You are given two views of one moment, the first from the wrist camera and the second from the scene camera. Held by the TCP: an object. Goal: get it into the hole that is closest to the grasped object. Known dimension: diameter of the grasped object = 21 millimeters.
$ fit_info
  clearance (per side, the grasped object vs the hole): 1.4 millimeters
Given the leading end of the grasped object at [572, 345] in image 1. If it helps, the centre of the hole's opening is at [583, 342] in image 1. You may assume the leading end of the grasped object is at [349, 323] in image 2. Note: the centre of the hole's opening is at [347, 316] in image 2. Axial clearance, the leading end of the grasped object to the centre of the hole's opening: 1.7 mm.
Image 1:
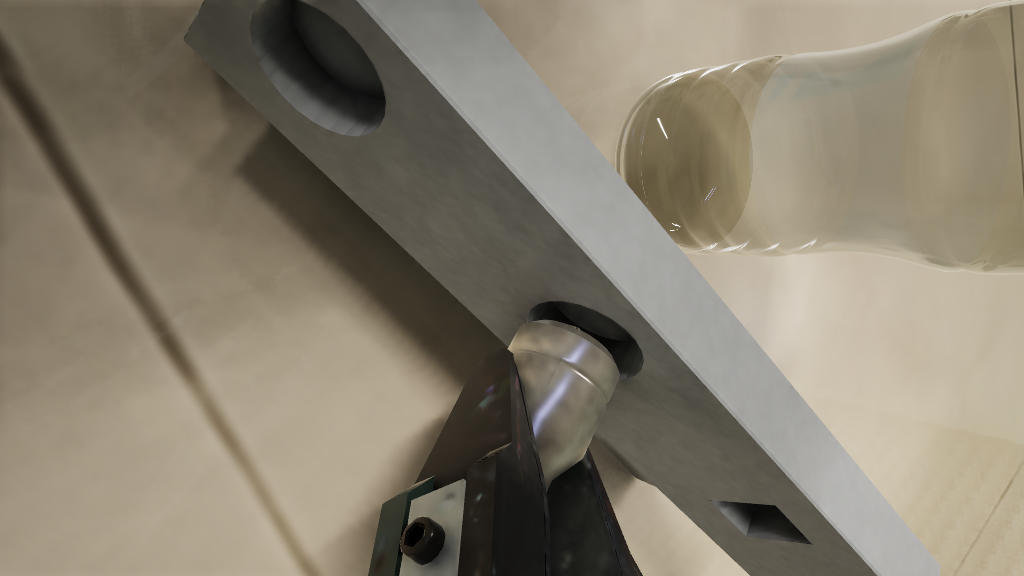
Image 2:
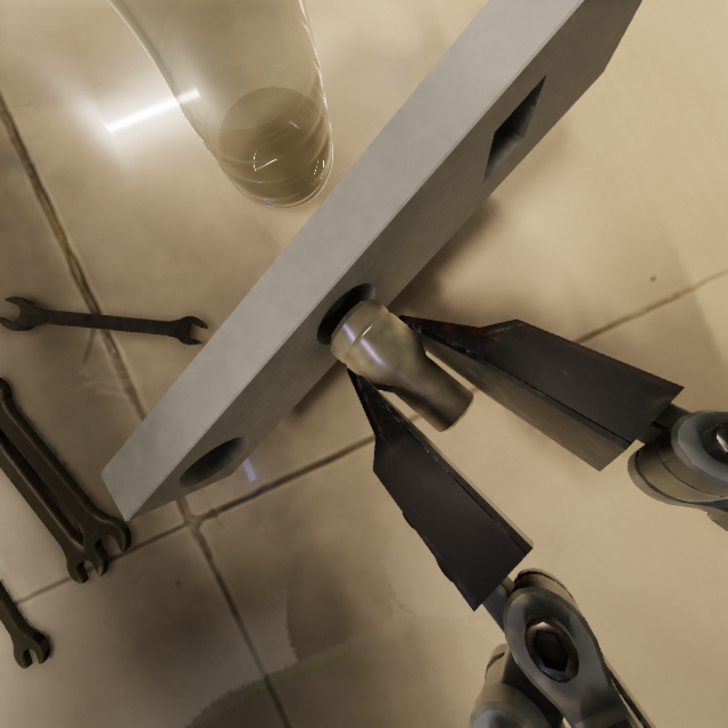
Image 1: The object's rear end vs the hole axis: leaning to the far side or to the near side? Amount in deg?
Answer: Far side, 7.3 degrees
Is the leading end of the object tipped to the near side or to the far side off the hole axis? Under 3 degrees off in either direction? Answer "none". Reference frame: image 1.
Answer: Near side
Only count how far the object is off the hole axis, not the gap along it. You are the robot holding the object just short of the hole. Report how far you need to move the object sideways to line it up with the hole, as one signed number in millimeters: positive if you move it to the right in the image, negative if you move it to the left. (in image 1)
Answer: +2 mm
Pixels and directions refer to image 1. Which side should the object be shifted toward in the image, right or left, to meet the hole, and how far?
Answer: Right, 2 mm
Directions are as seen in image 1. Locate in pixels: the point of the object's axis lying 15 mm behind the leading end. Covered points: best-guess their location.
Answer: [537, 414]
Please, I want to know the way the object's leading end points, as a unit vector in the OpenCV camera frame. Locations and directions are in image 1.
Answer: [0.45, -0.79, 0.41]
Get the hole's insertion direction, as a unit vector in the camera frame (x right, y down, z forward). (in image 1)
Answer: [0.43, -0.74, 0.52]
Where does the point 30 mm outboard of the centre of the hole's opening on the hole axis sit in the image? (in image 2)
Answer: [418, 385]
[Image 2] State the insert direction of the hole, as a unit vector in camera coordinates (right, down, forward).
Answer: [-0.68, -0.69, 0.24]
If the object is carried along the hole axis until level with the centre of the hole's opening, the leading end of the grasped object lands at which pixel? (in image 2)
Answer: [346, 320]
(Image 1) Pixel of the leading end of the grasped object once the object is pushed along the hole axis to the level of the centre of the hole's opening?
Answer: [575, 339]
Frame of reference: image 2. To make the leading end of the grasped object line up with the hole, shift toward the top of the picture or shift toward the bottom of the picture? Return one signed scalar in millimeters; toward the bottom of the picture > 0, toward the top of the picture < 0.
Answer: -1
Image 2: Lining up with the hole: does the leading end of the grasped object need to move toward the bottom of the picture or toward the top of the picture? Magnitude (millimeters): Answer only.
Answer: Up, 1 mm
